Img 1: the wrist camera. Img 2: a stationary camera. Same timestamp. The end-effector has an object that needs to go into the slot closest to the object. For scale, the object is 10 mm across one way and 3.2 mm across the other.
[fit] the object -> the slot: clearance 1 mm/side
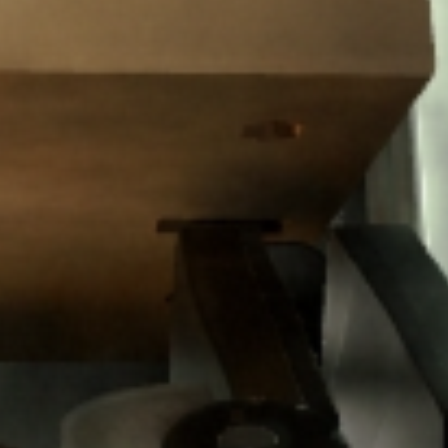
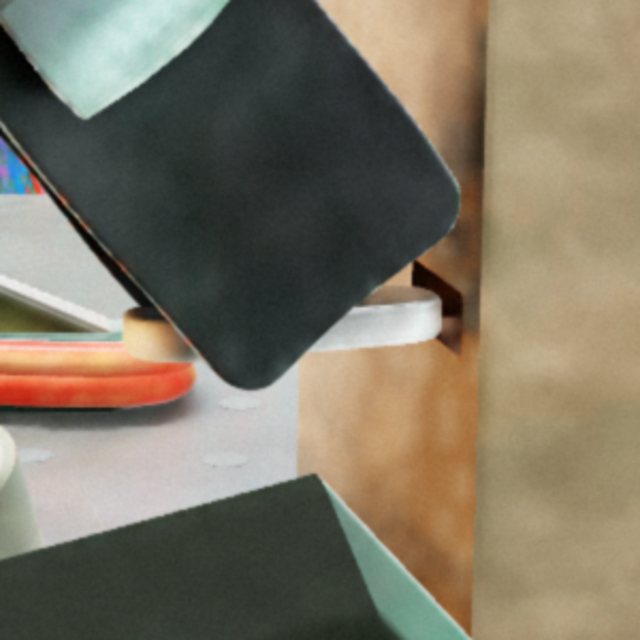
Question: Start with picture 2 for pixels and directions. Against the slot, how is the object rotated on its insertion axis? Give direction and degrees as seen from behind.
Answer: Anticlockwise 7°
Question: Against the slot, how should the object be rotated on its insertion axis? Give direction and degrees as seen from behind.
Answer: Clockwise 7°
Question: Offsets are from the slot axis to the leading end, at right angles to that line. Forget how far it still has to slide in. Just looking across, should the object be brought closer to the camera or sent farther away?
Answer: farther away
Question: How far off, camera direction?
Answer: 5.2 mm too close to the camera.
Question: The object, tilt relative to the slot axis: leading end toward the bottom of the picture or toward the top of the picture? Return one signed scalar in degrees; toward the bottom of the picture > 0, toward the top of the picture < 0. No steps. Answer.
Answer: -1
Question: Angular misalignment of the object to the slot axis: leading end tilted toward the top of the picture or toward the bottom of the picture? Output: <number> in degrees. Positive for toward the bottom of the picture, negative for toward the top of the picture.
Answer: -1
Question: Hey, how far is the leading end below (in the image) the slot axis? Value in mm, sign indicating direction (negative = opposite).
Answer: 0.3
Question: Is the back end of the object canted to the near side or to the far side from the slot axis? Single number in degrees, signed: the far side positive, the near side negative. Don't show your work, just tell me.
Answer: 0
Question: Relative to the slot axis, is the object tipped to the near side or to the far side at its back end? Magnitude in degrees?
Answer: 0°
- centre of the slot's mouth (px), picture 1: (221, 226)
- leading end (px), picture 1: (279, 243)
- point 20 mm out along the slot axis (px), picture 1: (231, 443)
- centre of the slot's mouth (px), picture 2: (436, 306)
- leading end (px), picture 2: (434, 310)
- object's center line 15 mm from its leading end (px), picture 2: (244, 326)
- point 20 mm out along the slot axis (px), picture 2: (187, 324)
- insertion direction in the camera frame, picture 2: [0.94, -0.06, 0.34]
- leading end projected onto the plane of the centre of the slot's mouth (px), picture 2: (458, 308)
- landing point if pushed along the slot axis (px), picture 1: (278, 223)
